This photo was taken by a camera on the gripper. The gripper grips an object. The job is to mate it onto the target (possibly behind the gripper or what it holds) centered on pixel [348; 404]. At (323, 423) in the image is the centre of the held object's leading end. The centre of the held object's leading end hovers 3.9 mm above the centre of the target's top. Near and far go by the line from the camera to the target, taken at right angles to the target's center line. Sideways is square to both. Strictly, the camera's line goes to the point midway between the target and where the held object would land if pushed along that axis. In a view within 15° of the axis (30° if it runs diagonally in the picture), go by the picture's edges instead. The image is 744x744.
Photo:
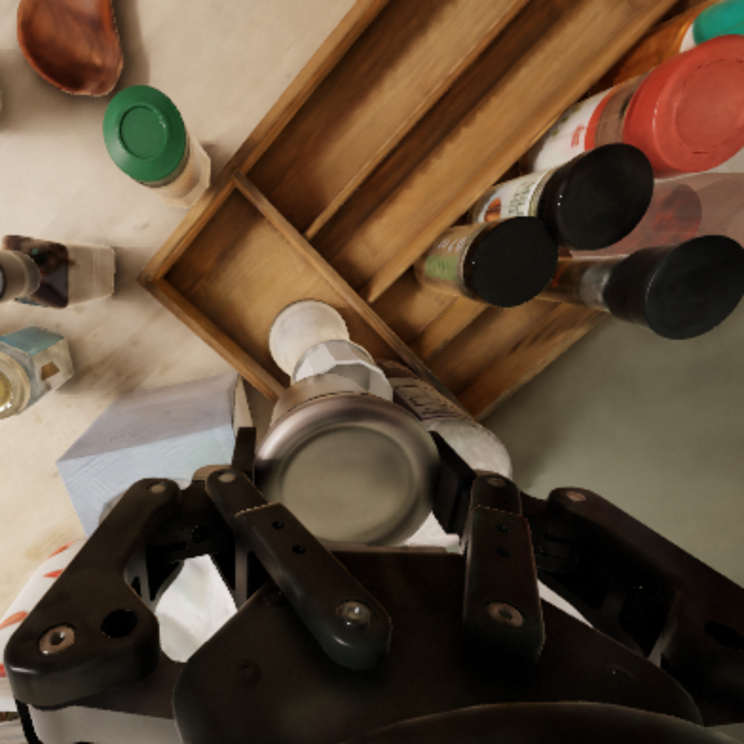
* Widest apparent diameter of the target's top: 92 px
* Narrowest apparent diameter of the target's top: 83 px
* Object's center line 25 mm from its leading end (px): (331, 445)
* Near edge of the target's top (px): (328, 365)
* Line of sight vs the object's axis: 23 deg
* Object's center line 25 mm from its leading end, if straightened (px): (332, 445)
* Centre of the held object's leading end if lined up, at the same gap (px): (349, 406)
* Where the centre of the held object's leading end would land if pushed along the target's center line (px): (322, 420)
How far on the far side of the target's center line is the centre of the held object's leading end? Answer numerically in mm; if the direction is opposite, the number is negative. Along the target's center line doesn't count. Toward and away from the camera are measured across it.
1
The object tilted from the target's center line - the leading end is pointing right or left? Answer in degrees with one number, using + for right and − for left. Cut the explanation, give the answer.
1
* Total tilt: 1 deg
